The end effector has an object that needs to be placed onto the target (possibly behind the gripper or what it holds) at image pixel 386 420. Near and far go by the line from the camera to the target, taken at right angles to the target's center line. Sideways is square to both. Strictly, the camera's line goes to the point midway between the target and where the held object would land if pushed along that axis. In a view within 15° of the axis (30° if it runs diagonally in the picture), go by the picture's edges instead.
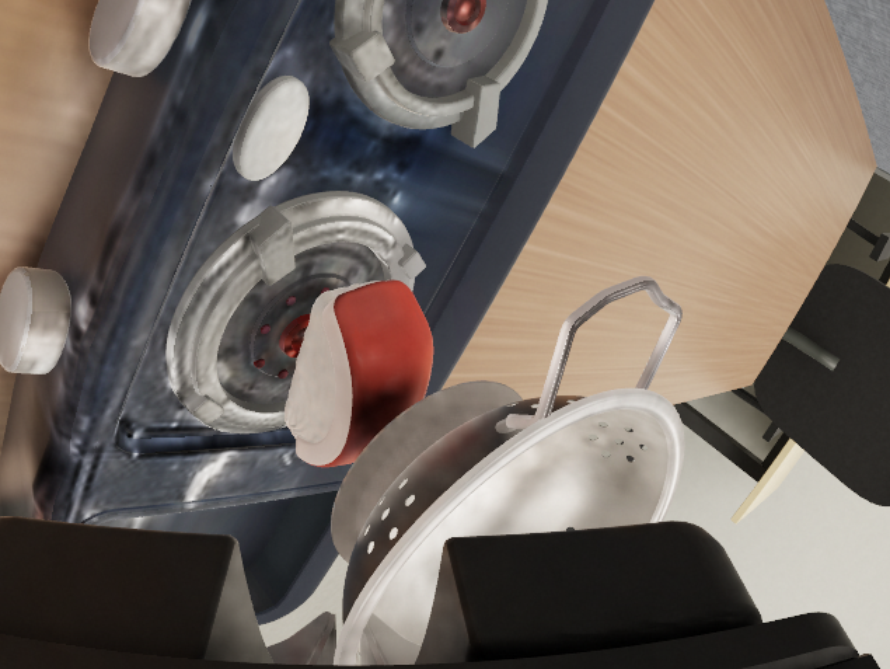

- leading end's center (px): (435, 481)
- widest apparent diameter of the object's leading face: 239 px
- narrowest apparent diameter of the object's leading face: 137 px

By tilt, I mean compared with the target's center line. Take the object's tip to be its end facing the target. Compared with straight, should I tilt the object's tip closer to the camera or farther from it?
Closer to the camera.
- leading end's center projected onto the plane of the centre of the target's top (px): (386, 429)

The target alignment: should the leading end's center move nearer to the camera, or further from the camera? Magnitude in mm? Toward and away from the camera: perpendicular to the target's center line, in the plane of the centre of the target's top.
3.6 mm nearer

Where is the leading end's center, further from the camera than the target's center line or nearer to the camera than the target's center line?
further
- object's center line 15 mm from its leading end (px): (471, 518)
